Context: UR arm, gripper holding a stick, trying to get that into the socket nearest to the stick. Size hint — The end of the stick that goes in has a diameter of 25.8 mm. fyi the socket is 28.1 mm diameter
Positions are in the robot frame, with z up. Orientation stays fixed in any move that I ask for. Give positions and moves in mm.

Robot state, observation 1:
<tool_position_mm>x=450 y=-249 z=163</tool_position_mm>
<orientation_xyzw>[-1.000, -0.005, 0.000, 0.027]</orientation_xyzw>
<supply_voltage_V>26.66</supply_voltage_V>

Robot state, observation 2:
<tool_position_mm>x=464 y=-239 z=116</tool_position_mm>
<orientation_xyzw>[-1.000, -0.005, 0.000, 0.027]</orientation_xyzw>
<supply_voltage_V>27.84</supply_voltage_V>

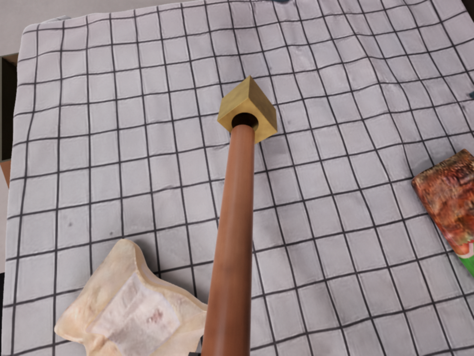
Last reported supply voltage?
27.84 V
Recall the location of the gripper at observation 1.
x=450 y=-249 z=163
